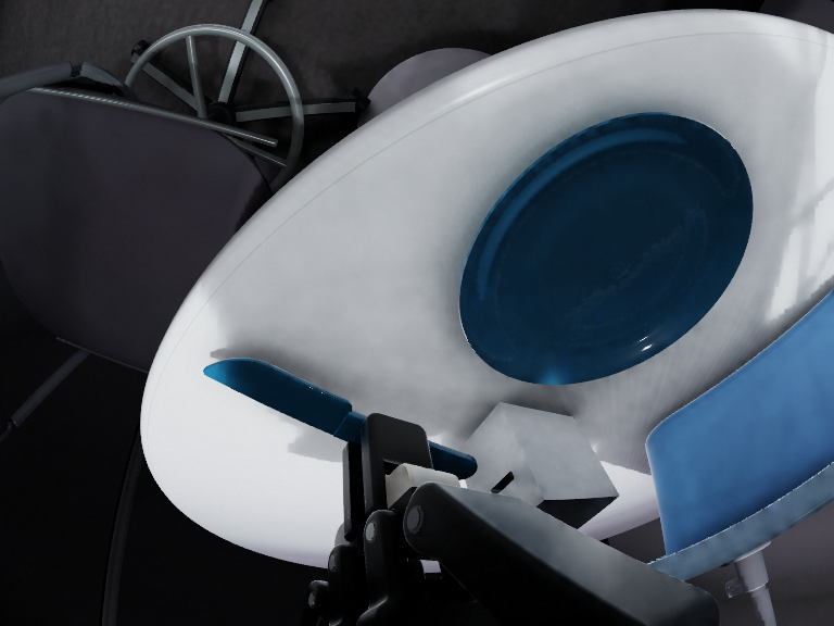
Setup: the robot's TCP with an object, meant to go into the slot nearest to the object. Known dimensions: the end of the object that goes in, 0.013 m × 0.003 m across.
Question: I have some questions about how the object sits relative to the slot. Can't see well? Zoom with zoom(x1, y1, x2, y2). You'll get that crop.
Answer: zoom(410, 410, 550, 550)
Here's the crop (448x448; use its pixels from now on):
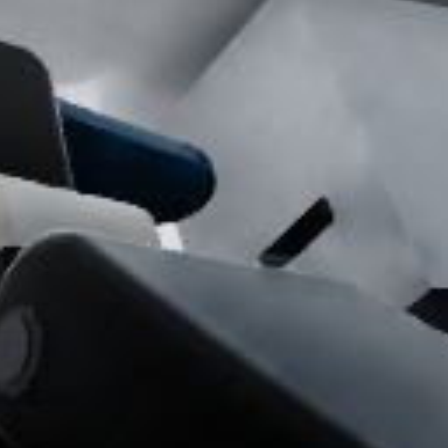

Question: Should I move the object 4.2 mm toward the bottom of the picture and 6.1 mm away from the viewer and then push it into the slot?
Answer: No. That move goes the wrong way. Tilt the object's tail end 11° toward the bottom of the picture and 3° toward the viewer, pivoting on its leading end. Roll it 2° clockwise, as seen from its tail end. Move the object 4.2 mm toward the bottom of the picture and 6.1 mm toward the viewer. Then guide it straight in.
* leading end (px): (203, 199)
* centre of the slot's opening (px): (295, 239)
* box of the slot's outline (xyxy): [257, 193, 336, 282]
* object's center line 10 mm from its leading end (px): (136, 176)
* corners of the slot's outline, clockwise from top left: (257, 256), (324, 193), (336, 220), (267, 282)
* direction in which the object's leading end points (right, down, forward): [0.85, 0.45, 0.28]
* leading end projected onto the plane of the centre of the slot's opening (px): (266, 204)
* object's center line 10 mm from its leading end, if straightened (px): (135, 192)
